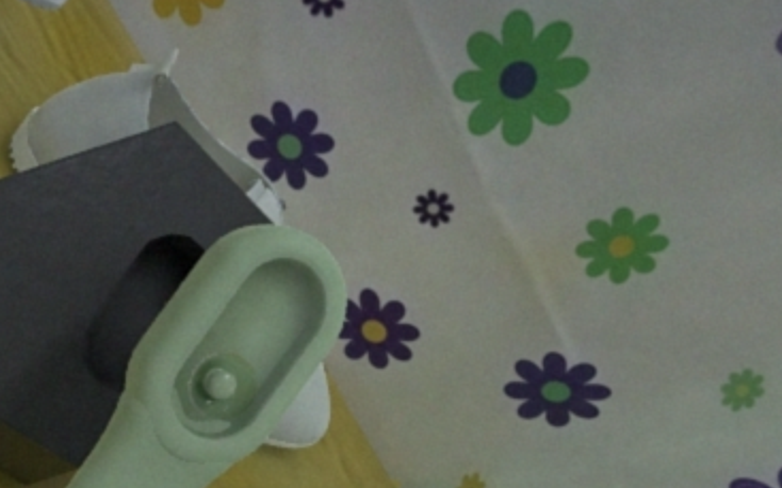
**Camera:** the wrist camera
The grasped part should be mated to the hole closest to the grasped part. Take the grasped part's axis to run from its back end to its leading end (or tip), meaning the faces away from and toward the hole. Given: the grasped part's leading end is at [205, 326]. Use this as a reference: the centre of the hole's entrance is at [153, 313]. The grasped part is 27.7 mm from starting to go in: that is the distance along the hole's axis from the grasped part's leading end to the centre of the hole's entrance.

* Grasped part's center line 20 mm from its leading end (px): [225, 337]
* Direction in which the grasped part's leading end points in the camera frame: [-0.35, -0.20, 0.92]
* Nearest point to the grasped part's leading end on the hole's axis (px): [193, 321]
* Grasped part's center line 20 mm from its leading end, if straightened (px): [240, 333]
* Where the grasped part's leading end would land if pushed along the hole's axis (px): [164, 318]
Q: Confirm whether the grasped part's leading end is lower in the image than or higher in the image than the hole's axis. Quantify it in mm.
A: 0.8 mm lower
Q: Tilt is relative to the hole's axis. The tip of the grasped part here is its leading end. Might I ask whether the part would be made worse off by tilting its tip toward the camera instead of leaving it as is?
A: No
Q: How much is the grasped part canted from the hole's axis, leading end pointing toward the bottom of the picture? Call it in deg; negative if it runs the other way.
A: -5
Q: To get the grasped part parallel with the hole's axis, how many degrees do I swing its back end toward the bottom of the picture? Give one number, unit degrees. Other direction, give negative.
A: -5
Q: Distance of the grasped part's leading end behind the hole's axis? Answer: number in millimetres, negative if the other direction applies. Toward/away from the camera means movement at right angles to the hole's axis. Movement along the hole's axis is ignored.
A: 4.3
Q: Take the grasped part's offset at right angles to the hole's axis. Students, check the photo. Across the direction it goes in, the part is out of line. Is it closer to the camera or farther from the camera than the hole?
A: Farther
